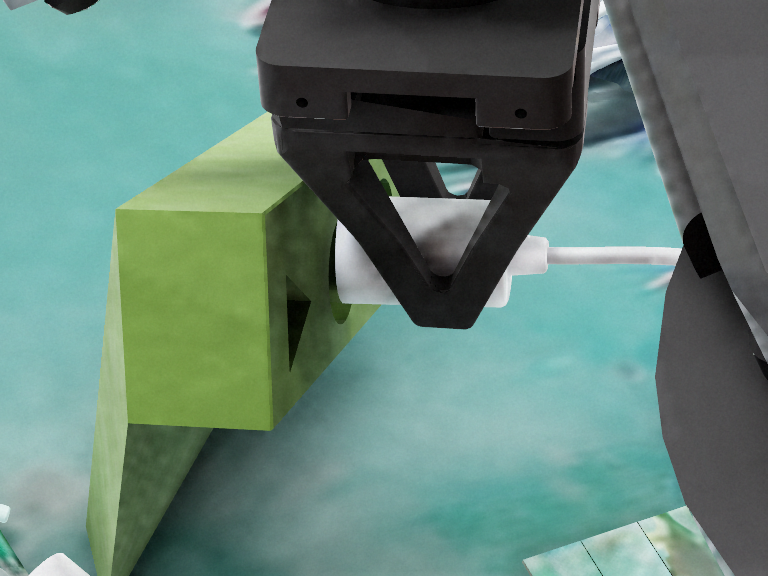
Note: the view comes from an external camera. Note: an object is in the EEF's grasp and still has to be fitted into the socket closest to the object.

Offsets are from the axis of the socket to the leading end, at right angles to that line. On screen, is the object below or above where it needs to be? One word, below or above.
above
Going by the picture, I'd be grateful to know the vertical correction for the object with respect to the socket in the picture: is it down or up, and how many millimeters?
Down, 5 mm
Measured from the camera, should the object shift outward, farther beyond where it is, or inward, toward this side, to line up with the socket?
Outward
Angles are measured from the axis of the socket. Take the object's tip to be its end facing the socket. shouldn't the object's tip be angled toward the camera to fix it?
no
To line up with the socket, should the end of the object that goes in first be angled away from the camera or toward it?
away
